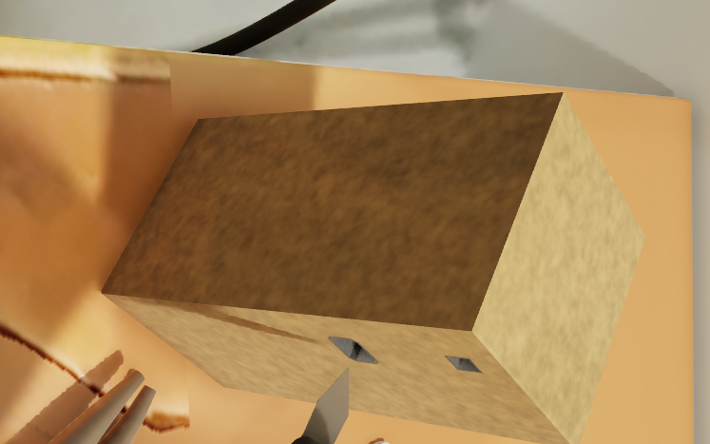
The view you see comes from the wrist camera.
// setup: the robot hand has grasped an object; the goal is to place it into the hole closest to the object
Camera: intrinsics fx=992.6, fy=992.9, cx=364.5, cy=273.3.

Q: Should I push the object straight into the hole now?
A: Not yet. Turn the object 38° clockwise, as seen from its tail end. Then guide it straight in.

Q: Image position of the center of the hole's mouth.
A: (353, 350)

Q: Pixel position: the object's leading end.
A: (348, 367)

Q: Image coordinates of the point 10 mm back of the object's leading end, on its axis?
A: (326, 417)

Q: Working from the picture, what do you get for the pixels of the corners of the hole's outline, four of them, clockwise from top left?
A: (328, 337), (354, 340), (378, 363), (352, 359)

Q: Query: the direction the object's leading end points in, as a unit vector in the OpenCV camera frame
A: [0.38, -0.83, 0.41]

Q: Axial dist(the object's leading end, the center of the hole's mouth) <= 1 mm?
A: No

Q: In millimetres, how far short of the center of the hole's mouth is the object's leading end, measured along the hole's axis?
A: 3 mm

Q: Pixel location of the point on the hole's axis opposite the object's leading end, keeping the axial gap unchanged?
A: (346, 366)

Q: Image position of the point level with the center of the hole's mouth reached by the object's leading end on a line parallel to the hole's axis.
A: (355, 351)

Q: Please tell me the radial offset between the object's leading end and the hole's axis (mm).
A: 1 mm
